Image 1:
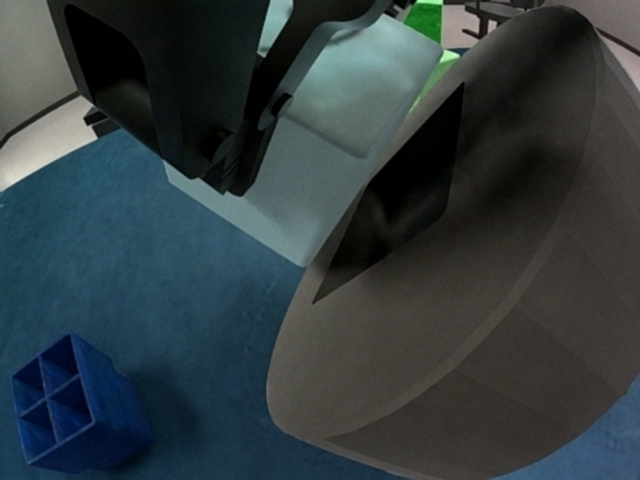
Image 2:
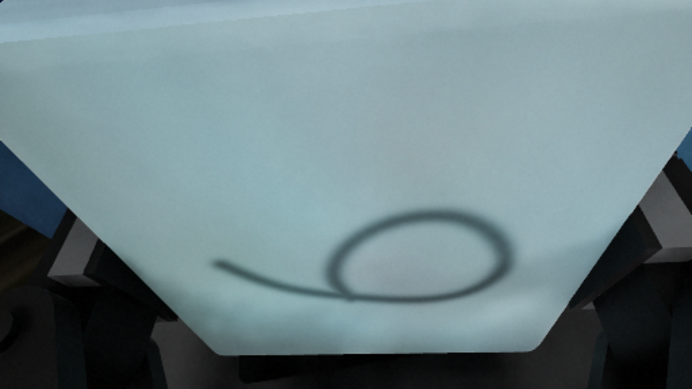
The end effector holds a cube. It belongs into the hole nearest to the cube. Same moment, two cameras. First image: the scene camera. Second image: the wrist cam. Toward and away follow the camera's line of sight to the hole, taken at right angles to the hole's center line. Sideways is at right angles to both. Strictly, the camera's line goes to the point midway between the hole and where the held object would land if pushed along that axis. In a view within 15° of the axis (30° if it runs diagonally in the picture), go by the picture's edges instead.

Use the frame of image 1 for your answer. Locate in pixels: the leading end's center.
(376, 161)
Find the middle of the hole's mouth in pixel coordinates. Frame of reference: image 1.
(390, 192)
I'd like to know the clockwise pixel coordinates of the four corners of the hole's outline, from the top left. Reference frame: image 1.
(464, 79), (445, 215), (310, 306), (367, 182)
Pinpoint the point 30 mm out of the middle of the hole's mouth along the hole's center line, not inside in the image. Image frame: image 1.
(318, 143)
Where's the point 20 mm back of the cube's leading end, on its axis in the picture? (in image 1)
(327, 131)
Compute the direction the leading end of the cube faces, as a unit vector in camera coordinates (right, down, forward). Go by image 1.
[0.84, 0.55, -0.04]
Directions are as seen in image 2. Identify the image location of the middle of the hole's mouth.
(354, 236)
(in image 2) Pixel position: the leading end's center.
(366, 227)
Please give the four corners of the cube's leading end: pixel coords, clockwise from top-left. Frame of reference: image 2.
(269, 154), (464, 142), (535, 353), (216, 358)
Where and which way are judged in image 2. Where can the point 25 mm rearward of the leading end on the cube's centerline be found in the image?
(361, 160)
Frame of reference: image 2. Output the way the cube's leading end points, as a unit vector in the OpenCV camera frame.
[0.09, 0.69, 0.72]
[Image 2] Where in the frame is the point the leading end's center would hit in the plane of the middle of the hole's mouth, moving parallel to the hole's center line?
(371, 243)
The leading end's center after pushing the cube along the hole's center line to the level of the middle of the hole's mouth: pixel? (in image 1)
(399, 177)
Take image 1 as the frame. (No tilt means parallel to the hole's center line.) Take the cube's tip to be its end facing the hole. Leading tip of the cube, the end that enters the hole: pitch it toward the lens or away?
Away
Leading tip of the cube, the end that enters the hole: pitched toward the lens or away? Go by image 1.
Toward the lens
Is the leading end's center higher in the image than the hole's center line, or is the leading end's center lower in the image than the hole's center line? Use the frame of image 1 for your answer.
higher
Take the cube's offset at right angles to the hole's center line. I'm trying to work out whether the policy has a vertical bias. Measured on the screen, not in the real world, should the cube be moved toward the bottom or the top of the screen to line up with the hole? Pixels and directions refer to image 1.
Bottom
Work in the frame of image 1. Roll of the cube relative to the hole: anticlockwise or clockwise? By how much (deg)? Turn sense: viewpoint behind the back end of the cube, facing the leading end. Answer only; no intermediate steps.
clockwise, 7°
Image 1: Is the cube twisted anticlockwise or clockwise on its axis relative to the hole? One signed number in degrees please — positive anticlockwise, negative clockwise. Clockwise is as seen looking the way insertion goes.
-7
